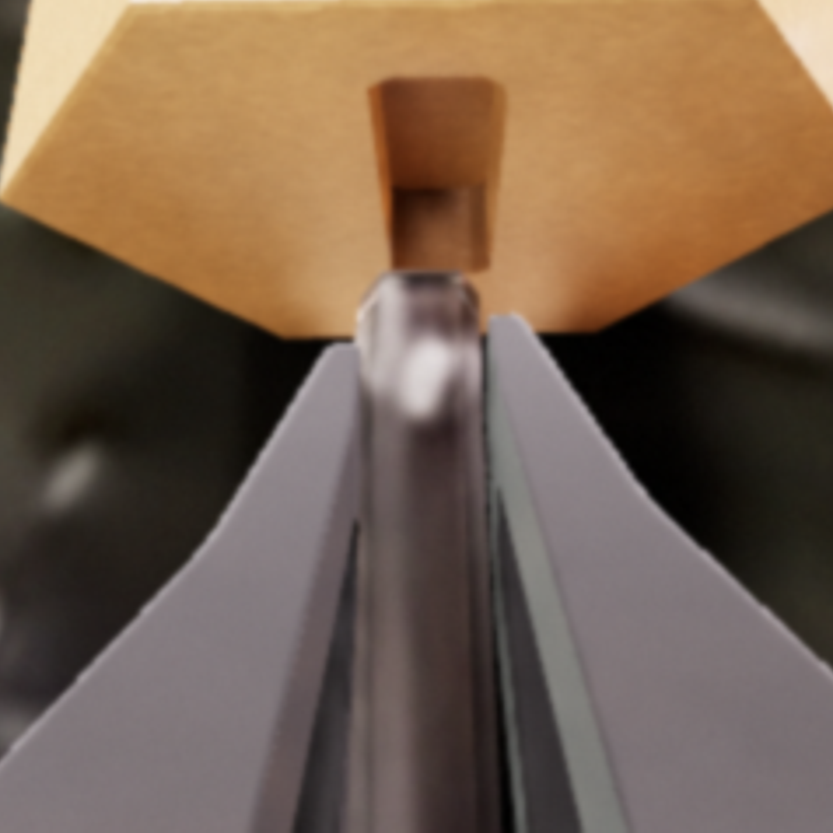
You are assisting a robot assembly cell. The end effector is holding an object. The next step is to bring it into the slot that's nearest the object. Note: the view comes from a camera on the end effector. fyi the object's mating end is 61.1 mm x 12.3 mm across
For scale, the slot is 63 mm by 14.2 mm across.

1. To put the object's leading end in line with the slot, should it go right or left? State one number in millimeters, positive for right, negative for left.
2.2
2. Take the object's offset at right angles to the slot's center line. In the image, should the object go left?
No
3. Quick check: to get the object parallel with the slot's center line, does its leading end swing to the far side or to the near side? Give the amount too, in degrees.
far side, 7°
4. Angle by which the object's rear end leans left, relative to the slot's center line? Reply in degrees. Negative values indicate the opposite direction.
0
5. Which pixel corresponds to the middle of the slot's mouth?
[439, 195]
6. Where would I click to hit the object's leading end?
[424, 305]
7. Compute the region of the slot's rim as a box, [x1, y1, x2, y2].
[366, 75, 513, 275]
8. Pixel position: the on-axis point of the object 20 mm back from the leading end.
[427, 492]
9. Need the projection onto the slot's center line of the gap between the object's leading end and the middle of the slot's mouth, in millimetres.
12.4 mm
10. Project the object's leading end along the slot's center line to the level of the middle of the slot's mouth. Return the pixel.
[422, 203]
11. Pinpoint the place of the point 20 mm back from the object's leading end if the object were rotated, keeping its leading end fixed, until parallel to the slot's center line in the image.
[427, 490]
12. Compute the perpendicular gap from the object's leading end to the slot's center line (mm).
3.5 mm
